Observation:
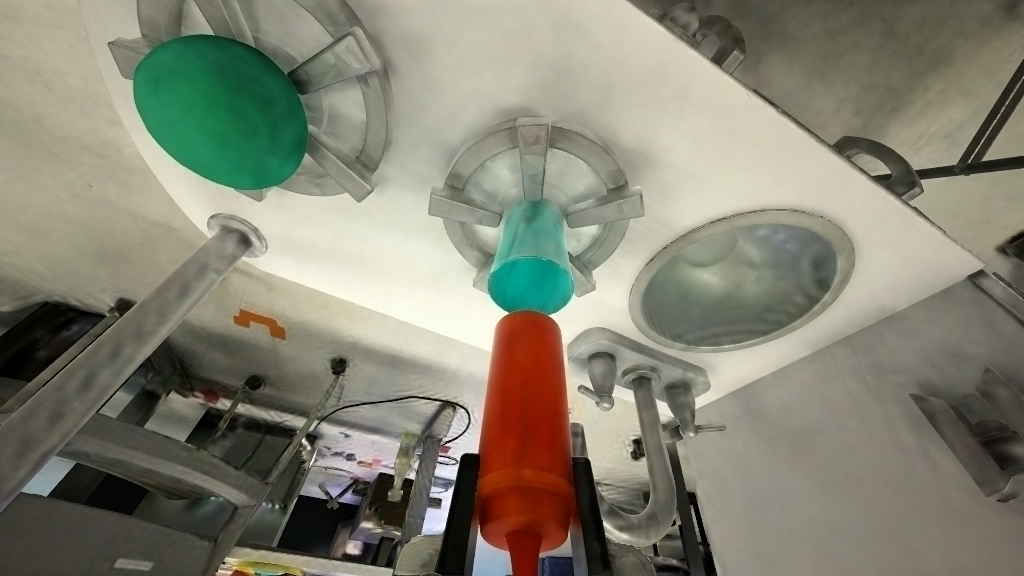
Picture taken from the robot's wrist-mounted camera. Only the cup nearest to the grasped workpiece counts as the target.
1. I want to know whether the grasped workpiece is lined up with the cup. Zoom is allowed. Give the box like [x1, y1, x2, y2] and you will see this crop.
[280, 136, 720, 576]
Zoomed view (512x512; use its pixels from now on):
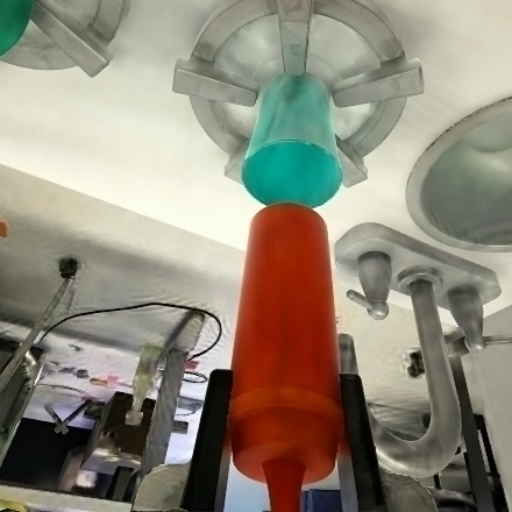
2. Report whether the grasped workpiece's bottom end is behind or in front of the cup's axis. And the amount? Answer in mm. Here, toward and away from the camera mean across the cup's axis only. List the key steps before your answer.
Leading end at [288, 230], cup at [291, 178]
Gap along the axis ≈ 26.2 mm
Pushed straight in, it lands at [290, 187]
Its miss has a component of 8.7 px away from the viewer
Scale that way ≈ 1.43 px/mm
Offset = 8.7 / 1.43 = 6.1 mm
=> behind, 6.1 mm
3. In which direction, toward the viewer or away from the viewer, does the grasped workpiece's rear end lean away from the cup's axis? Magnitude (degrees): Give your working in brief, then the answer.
If it were straight, the grasped workpiece would be seen about 52° from end-on
It's seen about 45° from end-on
Its rear end leans 52 - 45 = 7° toward the viewer, so its leading end points away from the viewer
=> toward, 7 degrees
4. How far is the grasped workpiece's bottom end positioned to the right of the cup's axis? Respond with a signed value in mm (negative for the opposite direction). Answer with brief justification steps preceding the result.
Leading end at [288, 230], cup at [291, 178]
Gap along the axis ≈ 26.2 mm
Pushed straight in, it lands at [290, 187]
Its miss has a component of 0.1 px to the left
Scale that way ≈ 2.06 px/mm
Offset = 0.1 / 2.06 = 0.0 mm
=> 0.0
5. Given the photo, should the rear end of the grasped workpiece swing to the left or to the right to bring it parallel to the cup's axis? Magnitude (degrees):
0 degrees
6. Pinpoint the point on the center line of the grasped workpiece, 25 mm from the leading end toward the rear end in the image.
[285, 274]
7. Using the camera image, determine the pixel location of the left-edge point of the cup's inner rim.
[243, 176]
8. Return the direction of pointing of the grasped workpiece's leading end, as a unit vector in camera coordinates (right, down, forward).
[0.08, -0.61, 0.79]
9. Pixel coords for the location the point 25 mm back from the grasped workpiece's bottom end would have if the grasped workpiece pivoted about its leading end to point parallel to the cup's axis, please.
[285, 279]
